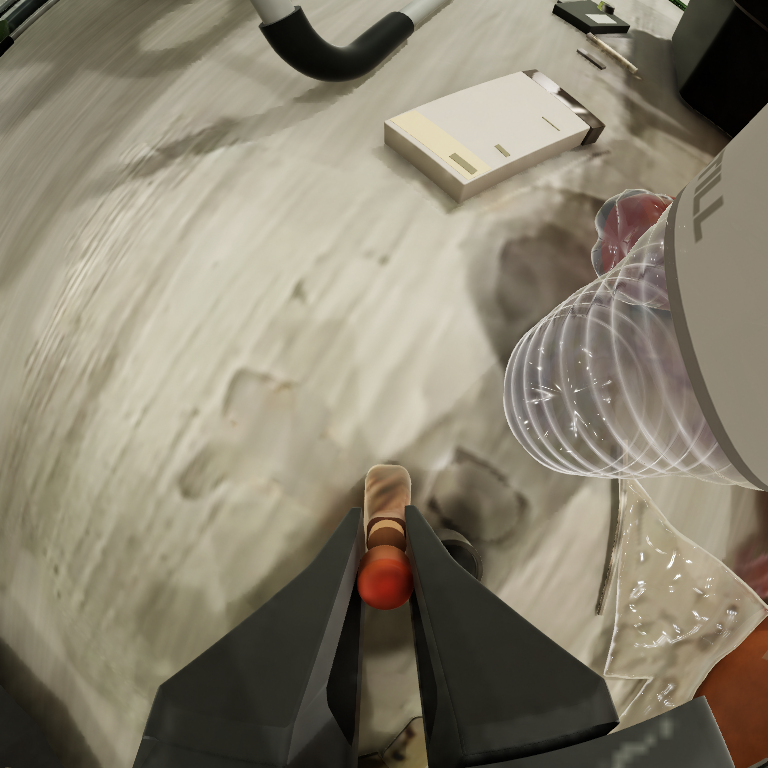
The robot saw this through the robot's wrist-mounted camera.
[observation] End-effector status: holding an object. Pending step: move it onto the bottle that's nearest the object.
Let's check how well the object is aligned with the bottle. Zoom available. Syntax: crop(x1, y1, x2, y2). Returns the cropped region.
crop(310, 520, 440, 650)
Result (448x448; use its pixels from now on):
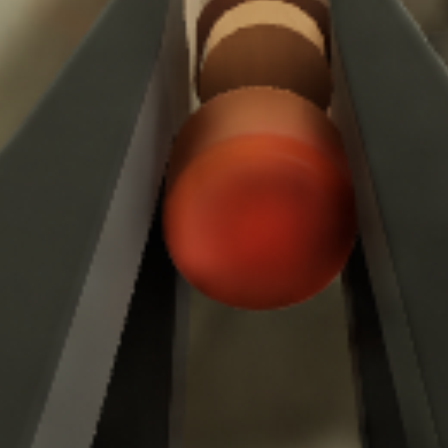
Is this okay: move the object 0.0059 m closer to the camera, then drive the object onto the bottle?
Yes. It's already straight, so go ahead.
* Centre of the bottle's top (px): [265, 87]
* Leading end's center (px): [258, 167]
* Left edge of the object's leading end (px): [168, 165]
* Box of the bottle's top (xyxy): [197, 23, 332, 149]
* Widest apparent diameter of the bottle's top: 134 px
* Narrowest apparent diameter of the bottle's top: 126 px
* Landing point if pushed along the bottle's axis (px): [258, 166]
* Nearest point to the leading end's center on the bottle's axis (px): [265, 87]
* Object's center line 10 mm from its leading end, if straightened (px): [258, 213]
